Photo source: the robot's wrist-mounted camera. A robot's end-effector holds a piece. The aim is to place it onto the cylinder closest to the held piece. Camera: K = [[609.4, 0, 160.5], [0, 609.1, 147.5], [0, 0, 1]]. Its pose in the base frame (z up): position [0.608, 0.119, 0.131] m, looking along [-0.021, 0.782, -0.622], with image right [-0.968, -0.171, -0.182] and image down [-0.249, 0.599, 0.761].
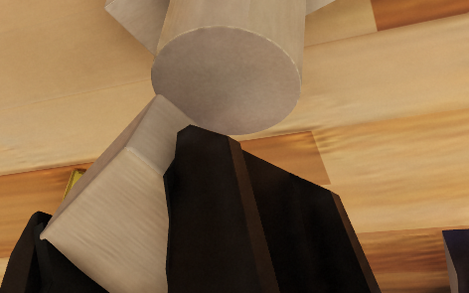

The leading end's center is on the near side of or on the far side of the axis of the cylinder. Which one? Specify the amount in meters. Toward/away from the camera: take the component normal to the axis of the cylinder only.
far side, 0.0023 m
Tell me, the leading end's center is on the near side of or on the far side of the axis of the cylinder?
far side
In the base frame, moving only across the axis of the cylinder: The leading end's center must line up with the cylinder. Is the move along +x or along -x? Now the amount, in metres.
-x, 0.0036 m
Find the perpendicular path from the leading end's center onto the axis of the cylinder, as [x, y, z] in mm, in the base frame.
[-3.6, -2.7, 0.0]
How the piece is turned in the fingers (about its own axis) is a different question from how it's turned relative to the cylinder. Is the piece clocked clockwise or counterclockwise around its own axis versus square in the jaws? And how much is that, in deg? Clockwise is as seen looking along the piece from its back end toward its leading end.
counterclockwise, 10 deg
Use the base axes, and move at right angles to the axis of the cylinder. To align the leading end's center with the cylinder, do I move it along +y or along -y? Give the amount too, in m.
-y, 0.0027 m
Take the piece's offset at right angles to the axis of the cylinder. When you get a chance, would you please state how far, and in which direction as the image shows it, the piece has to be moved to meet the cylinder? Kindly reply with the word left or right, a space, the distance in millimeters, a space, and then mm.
right 3.9 mm
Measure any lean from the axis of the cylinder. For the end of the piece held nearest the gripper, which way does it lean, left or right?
left
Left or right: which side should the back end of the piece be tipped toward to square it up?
Right
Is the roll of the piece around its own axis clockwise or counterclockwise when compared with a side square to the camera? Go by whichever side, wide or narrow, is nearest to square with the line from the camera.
clockwise
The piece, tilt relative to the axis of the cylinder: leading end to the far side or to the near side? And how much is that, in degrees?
far side, 11 deg
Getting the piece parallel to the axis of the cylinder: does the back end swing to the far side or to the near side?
far side
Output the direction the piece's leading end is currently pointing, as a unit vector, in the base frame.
[-0.21, 0.17, -0.96]
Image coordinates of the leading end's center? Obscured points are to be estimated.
(182, 196)
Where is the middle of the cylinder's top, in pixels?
(224, 86)
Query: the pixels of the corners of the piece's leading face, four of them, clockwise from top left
(160, 89), (308, 212), (200, 282), (73, 183)
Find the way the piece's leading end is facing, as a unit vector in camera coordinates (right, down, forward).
[0.35, -0.58, 0.73]
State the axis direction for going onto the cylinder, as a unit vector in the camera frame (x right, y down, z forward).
[0.18, -0.76, 0.62]
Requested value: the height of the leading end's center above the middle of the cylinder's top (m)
0.0258 m
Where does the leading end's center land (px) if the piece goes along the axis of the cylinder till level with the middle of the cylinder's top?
(203, 91)
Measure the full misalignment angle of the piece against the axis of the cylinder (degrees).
15 deg
